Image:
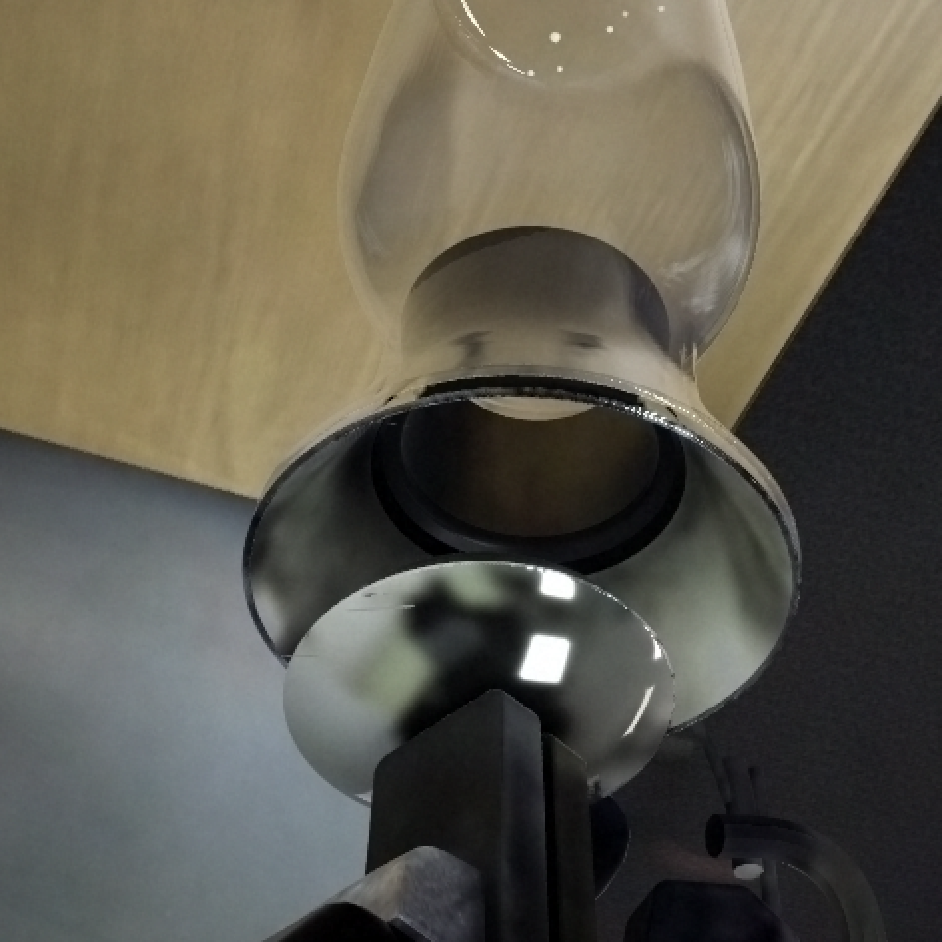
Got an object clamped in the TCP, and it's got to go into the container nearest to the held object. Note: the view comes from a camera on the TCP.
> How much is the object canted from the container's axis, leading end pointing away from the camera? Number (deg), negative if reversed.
6

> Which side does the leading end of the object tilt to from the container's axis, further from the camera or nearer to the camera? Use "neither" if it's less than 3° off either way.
Further

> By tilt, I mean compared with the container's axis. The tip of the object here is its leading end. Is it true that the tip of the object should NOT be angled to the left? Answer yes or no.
yes

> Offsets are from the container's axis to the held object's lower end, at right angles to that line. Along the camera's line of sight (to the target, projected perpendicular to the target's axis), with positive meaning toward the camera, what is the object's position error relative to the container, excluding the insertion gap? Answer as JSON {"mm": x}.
{"mm": 6}

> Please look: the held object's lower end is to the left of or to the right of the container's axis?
Left

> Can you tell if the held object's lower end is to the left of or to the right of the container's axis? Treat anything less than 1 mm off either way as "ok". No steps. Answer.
Left
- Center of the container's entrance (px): (524, 601)
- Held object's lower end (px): (481, 667)
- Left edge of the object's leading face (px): (315, 664)
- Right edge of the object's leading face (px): (643, 670)
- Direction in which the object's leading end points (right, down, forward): [-0.06, -0.61, 0.79]
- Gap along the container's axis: 18 mm
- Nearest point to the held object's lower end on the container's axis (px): (519, 697)
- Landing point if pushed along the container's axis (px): (490, 571)
